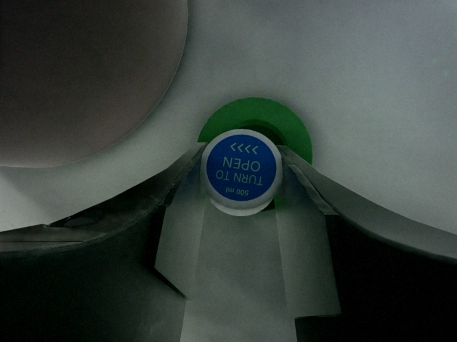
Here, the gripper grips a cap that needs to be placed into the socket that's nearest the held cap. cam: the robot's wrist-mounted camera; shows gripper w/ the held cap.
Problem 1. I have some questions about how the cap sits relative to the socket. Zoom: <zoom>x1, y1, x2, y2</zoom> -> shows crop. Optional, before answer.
<zoom>140, 50, 380, 290</zoom>
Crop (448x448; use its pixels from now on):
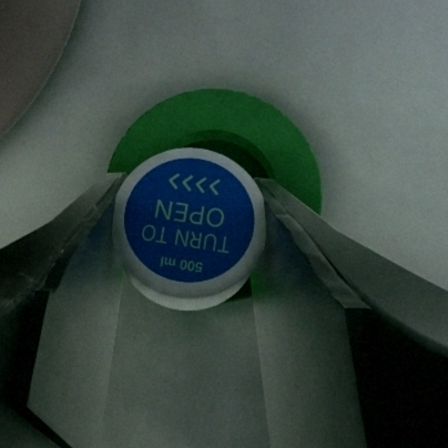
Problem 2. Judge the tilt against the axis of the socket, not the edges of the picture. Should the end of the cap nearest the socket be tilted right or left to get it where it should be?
right
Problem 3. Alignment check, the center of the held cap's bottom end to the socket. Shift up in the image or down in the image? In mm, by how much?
up, 12 mm
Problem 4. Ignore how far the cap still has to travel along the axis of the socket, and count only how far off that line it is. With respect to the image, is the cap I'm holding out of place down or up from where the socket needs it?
down
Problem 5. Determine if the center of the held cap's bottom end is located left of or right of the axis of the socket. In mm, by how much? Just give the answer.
left, 5 mm
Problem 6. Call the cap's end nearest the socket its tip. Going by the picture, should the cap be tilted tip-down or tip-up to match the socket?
tip-up
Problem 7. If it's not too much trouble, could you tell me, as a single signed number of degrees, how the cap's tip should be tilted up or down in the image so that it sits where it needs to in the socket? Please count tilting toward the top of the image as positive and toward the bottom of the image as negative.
+11°
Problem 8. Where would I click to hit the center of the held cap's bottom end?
(187, 240)
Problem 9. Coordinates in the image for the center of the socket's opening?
(211, 193)
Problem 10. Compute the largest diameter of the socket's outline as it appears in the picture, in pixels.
132 px
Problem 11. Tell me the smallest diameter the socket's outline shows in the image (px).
129 px
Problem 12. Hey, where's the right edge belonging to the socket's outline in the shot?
(277, 192)
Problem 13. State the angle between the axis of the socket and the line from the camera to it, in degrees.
9°
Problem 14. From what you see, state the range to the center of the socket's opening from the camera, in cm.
13.0 cm
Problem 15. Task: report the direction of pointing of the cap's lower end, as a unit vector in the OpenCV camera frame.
[0.03, 0.28, 0.96]
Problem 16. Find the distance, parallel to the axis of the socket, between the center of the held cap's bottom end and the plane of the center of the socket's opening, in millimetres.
Hard to tell from nearly end-on: probably 3 to 17 mm. A look from the side would help.
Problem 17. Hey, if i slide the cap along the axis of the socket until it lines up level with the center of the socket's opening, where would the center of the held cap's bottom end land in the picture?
(190, 244)
